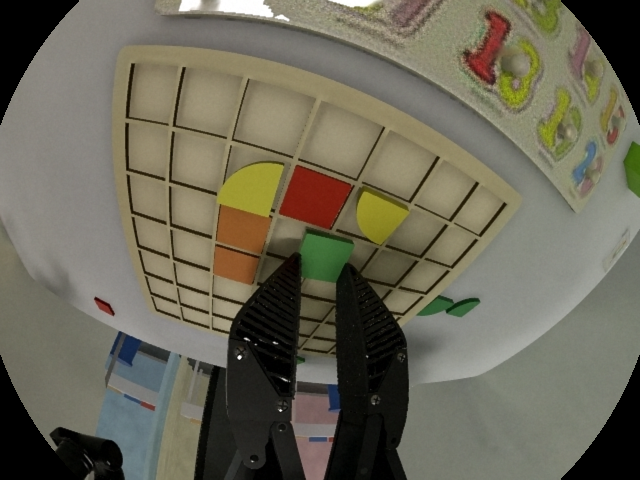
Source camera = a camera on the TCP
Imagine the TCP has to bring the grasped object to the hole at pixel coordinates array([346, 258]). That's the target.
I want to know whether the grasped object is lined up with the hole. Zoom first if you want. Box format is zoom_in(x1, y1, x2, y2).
zoom_in(200, 140, 410, 350)
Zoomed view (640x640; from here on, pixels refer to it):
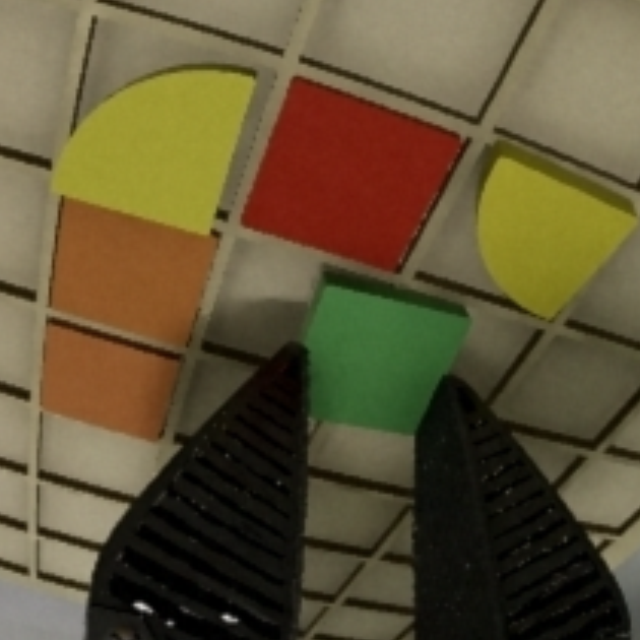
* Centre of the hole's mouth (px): [445, 362]
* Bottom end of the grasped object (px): [369, 351]
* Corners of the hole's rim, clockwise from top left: [406, 286], [547, 330], [477, 424], [349, 391]
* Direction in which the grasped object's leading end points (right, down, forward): [-0.17, -0.51, 0.84]
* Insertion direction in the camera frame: [0.00, -0.64, 0.77]
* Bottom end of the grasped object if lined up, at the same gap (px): [448, 380]
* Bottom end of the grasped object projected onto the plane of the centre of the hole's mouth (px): [369, 333]
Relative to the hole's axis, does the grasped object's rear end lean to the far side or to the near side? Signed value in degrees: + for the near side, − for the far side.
+7.9
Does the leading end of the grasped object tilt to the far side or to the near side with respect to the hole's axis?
Far side
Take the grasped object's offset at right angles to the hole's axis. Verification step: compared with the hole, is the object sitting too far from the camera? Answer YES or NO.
NO
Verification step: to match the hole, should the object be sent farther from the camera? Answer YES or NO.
YES
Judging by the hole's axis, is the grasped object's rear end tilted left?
No
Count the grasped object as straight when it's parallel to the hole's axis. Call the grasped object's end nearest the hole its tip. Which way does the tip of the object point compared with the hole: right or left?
Left
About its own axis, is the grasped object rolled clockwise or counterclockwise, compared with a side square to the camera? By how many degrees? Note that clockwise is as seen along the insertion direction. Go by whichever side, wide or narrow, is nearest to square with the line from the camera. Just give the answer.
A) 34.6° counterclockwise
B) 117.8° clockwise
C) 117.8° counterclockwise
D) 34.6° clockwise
D
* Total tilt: 13.0°
